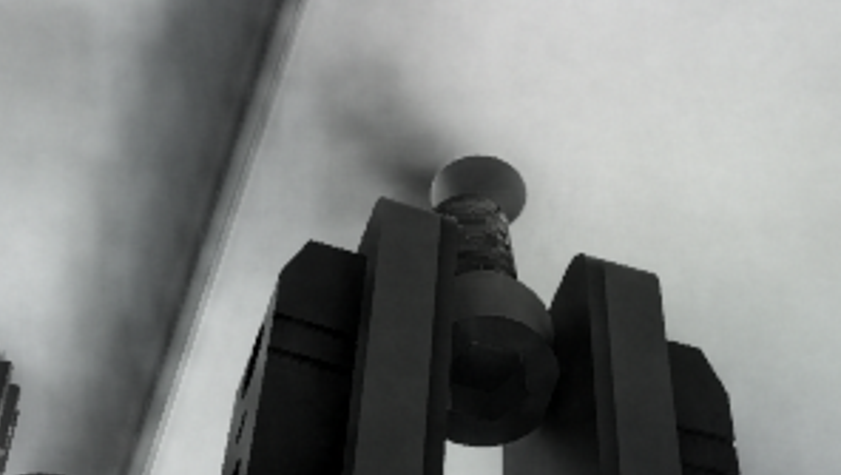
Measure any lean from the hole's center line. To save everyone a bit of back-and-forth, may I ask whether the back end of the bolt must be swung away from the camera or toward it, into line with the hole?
Away
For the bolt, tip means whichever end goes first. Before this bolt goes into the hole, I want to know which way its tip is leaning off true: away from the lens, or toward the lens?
Away from the lens
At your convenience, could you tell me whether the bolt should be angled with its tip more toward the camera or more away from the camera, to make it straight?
Toward
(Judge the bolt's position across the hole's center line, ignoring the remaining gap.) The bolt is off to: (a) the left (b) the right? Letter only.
a
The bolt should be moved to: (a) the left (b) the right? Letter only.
b
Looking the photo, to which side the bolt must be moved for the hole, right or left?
Right
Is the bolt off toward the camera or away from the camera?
away from the camera
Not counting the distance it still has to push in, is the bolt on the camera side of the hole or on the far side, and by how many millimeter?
On the far side, 1 mm.
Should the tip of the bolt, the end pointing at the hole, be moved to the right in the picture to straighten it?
Yes
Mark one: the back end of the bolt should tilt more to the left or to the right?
left
